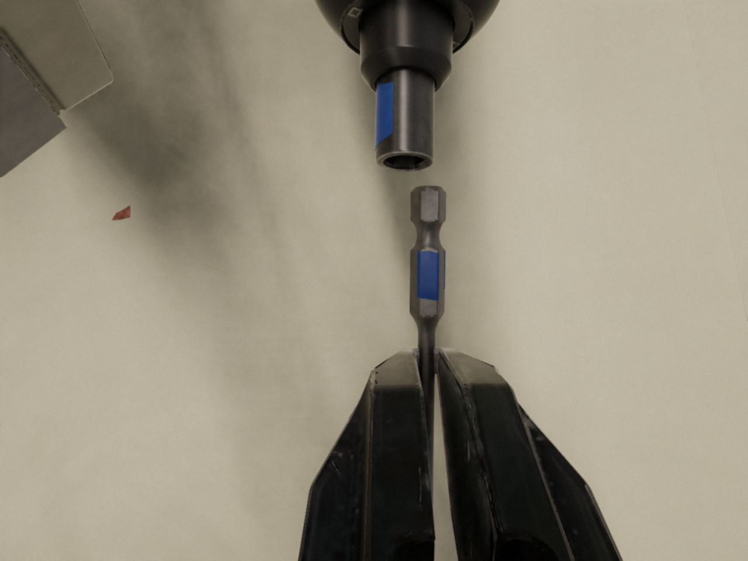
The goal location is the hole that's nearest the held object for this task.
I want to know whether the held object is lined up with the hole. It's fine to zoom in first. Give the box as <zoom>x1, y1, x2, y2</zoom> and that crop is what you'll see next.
<zoom>340, 120, 530, 310</zoom>
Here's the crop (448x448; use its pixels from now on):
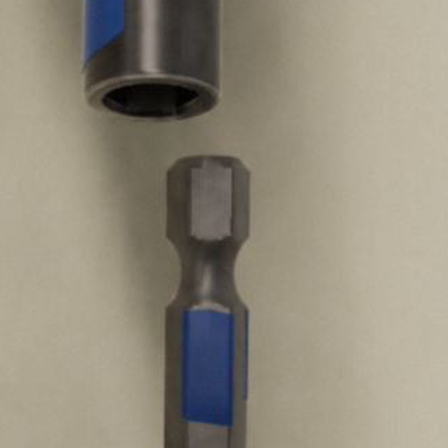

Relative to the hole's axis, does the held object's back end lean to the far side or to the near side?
far side

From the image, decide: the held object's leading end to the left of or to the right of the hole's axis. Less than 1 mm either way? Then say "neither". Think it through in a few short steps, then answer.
Leading end at (208, 158), hole at (152, 100)
Gap along the axis ≈ 0.5 mm
Pushed straight in, it lands at (208, 152)
Its miss has a component of 56.7 px right
Scale that way ≈ 12.58 px/mm
Offset = 56.7 / 12.58 = 4.5 mm
Answer: right

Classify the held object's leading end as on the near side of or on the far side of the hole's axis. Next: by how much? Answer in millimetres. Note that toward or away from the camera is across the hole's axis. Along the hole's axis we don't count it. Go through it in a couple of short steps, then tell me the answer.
Leading end at (208, 158), hole at (152, 100)
Gap along the axis ≈ 0.5 mm
Pushed straight in, it lands at (208, 152)
Its miss has a component of 51.8 px to the far side
Scale that way ≈ 3.89 px/mm
Offset = 51.8 / 3.89 = 13.3 mm
Answer: 13.3 mm to the far side

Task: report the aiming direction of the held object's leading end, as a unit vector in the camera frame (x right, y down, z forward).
[0.00, -1.00, -0.08]

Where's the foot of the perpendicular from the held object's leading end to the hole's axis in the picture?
(152, 107)

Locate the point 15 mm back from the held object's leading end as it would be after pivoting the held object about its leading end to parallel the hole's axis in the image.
(206, 332)
